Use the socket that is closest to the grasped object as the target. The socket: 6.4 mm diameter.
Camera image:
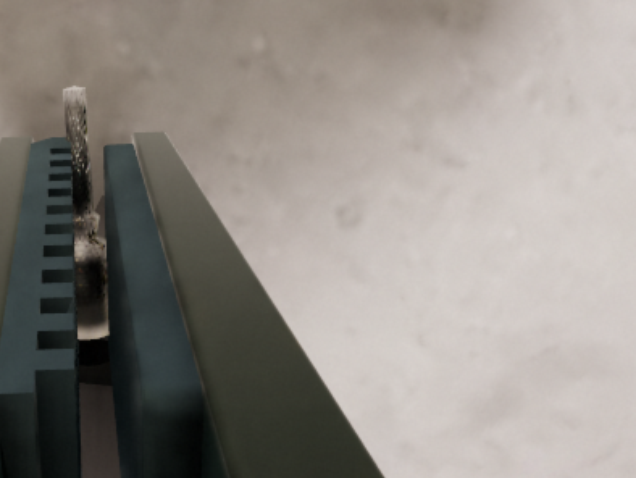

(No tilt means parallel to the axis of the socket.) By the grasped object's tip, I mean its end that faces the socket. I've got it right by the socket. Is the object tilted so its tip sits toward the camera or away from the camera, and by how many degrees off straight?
Tip toward the camera, 5.3°
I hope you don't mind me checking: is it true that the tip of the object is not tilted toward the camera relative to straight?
No
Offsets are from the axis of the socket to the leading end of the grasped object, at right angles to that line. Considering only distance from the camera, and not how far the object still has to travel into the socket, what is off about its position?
It is too close to the camera
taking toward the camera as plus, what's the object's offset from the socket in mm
+2.9 mm
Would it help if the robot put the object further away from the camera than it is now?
Yes
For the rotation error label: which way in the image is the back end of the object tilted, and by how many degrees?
Left, 3.1°
